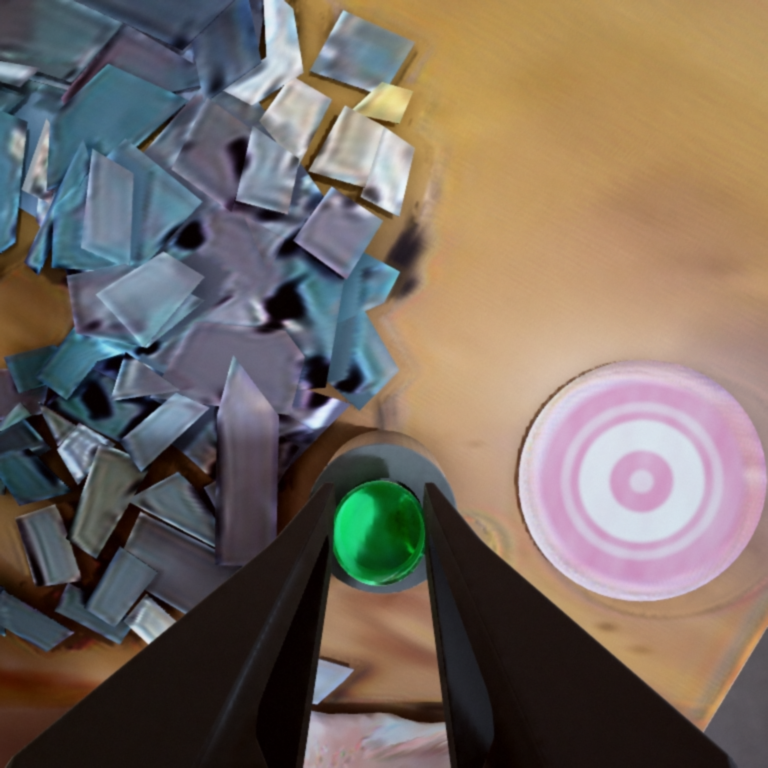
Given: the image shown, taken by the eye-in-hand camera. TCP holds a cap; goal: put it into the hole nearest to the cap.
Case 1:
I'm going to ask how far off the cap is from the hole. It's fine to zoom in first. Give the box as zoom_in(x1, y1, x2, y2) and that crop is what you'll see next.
zoom_in(250, 440, 430, 620)
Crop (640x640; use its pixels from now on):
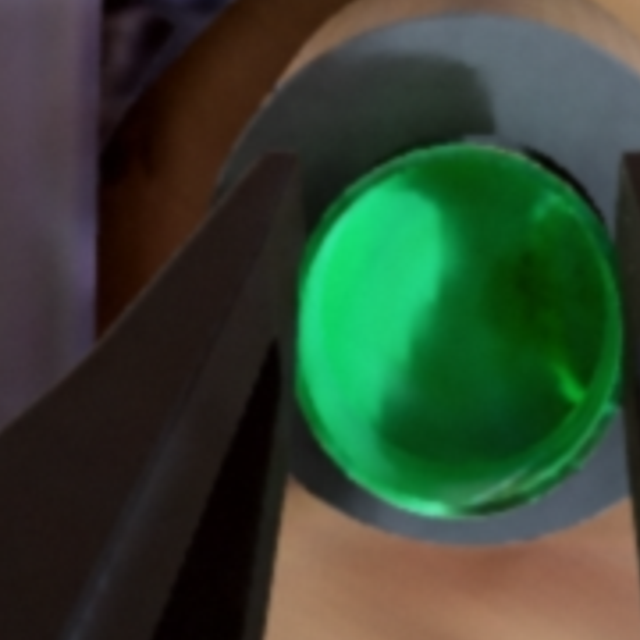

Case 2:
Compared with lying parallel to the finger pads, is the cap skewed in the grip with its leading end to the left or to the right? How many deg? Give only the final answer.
2° right

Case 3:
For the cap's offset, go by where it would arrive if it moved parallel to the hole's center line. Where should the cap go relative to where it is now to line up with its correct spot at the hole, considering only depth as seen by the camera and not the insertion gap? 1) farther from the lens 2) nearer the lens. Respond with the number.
1

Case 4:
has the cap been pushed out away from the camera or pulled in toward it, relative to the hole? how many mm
pulled in toward the camera, 2.5 mm

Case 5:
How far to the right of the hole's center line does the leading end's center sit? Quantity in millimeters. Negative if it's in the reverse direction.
-0.2

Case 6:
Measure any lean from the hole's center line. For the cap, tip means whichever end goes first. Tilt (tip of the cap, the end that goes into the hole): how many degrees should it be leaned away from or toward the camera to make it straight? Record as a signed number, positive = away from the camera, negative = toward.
-15°

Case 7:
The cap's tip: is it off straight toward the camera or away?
Away, by 15°.
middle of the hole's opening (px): (467, 283)
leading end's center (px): (463, 305)
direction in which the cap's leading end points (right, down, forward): [0.02, 0.23, 0.97]
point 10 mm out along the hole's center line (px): (464, 327)
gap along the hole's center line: 10.7 mm
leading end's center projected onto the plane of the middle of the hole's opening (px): (467, 259)
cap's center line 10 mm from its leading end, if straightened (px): (459, 356)
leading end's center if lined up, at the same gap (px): (463, 330)
